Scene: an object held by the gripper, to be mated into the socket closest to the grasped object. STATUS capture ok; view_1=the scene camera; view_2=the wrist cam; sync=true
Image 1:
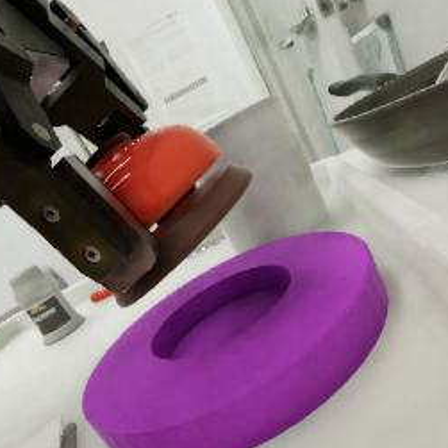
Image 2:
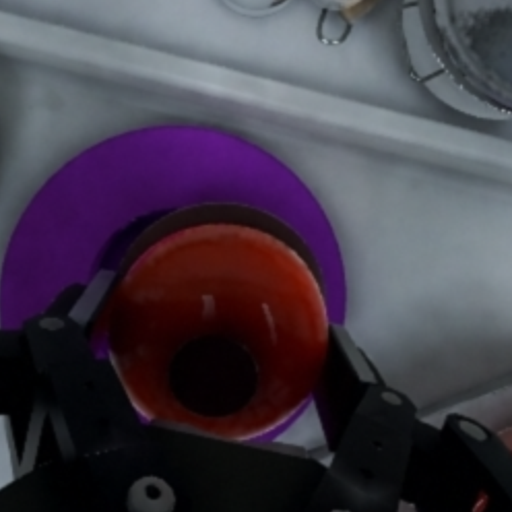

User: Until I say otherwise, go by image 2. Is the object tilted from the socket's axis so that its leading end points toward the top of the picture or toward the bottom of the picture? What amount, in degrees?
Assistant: up, 15.9°

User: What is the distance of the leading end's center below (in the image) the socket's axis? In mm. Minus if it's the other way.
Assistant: -4.8

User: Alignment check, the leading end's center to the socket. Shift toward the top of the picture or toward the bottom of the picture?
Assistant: down

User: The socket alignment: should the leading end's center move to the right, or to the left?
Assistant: left

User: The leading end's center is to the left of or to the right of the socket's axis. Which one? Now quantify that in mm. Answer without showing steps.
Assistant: right, 19.7 mm
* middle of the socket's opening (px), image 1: (219, 307)
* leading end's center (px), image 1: (187, 240)
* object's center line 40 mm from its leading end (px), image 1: (108, 163)
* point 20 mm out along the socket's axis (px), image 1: (198, 271)
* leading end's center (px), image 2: (221, 303)
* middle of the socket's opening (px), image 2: (175, 297)
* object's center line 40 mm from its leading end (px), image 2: (215, 375)
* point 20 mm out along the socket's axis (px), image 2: (169, 307)
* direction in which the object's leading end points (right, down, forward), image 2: [-0.03, -0.23, 0.97]
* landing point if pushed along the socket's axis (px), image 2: (223, 284)
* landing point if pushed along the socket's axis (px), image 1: (233, 318)
